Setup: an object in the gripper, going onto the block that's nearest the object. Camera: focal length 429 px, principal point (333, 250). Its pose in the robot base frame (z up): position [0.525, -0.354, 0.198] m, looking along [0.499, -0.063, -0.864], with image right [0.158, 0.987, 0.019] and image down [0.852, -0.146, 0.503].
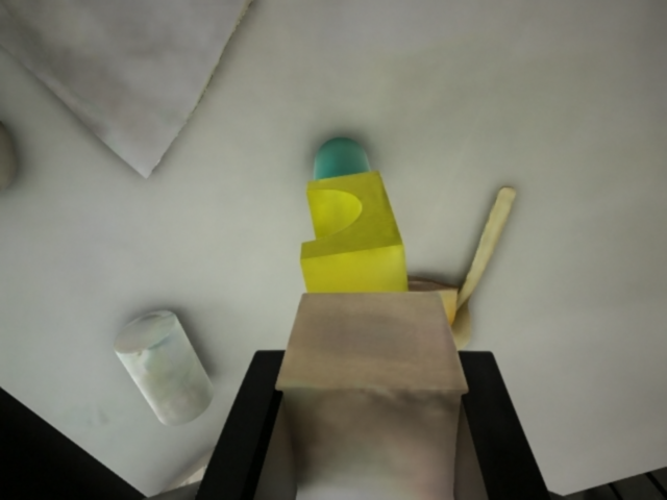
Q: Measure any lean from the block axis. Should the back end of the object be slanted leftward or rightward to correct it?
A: It should be slanted rightward.

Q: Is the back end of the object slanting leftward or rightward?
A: It slants leftward.

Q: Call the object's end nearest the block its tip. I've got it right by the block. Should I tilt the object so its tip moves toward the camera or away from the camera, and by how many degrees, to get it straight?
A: Tip toward the camera, 6°

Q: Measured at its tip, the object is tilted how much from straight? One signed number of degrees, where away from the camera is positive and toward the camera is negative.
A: +6°

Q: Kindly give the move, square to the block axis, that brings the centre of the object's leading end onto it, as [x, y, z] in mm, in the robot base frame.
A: [9.0, -1.9, 0.0]

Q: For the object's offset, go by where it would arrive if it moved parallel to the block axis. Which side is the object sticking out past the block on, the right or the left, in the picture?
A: right

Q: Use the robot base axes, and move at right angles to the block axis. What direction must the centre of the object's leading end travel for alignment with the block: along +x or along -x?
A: +x

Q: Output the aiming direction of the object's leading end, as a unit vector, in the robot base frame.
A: [0.11, 0.08, -0.99]
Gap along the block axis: 32.0 mm
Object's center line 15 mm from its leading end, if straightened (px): (379, 403)
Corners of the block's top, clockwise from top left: (298, 259), (404, 244), (411, 326), (317, 338)

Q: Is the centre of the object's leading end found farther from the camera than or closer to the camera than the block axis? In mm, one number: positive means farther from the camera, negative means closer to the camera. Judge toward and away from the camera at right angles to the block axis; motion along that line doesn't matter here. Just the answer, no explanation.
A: -9.0

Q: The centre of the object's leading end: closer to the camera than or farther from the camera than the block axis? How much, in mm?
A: 9.0 mm closer

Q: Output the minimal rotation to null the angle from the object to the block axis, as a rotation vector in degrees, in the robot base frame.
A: [-5, 7, 0]
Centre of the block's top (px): (358, 294)
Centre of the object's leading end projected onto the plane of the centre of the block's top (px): (360, 268)
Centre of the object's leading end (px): (371, 347)
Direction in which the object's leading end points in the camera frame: [0.08, -0.41, 0.91]
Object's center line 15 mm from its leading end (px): (371, 397)

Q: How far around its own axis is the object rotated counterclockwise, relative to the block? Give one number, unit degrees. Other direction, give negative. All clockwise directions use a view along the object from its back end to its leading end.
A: -6

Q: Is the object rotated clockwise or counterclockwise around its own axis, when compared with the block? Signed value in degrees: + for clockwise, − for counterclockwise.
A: 6
